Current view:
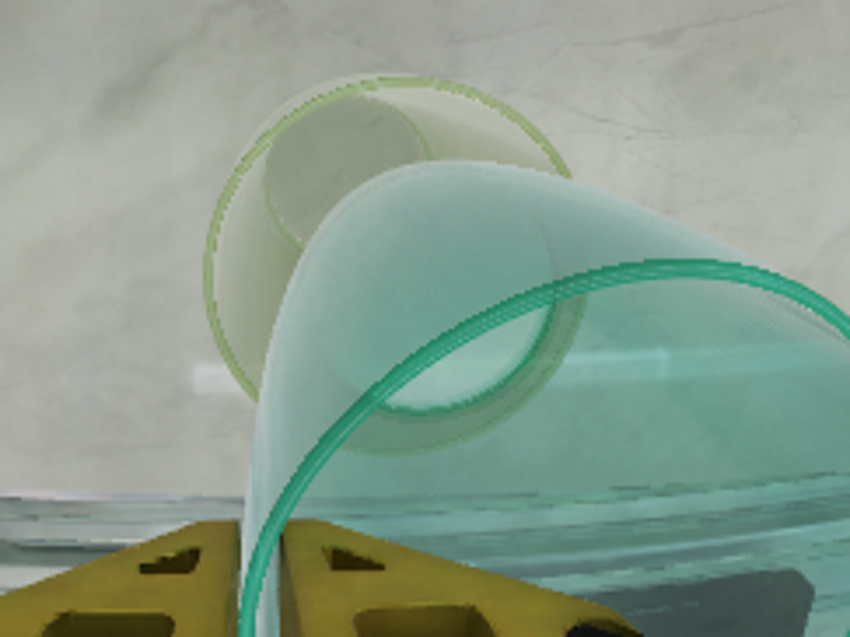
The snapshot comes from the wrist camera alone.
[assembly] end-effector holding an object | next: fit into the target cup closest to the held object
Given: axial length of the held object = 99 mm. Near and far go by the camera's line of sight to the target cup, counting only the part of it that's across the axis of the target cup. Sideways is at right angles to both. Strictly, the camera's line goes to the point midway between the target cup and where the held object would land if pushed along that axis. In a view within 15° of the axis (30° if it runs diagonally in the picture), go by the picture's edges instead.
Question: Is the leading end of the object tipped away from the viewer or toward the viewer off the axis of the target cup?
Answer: Toward
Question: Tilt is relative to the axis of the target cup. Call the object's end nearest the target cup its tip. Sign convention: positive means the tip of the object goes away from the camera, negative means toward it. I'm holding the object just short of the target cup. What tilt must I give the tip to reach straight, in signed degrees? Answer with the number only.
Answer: 3
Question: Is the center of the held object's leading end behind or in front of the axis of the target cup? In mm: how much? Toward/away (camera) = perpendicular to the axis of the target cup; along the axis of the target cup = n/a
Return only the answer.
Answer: 3.8 mm behind
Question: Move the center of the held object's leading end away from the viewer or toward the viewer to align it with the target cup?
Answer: Toward
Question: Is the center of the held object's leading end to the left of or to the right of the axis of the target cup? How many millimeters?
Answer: 3.2 mm right
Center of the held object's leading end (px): (429, 290)
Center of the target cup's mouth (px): (404, 279)
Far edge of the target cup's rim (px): (487, 425)
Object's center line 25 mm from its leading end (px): (458, 340)
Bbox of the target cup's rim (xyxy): [213, 86, 583, 450]
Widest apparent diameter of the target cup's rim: 376 px
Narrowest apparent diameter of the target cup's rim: 355 px
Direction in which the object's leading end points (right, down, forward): [0.01, -0.30, 0.95]
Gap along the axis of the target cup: 2.9 mm
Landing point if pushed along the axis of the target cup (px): (426, 286)
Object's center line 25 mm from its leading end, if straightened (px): (455, 334)
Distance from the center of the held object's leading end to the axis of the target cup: 4.9 mm
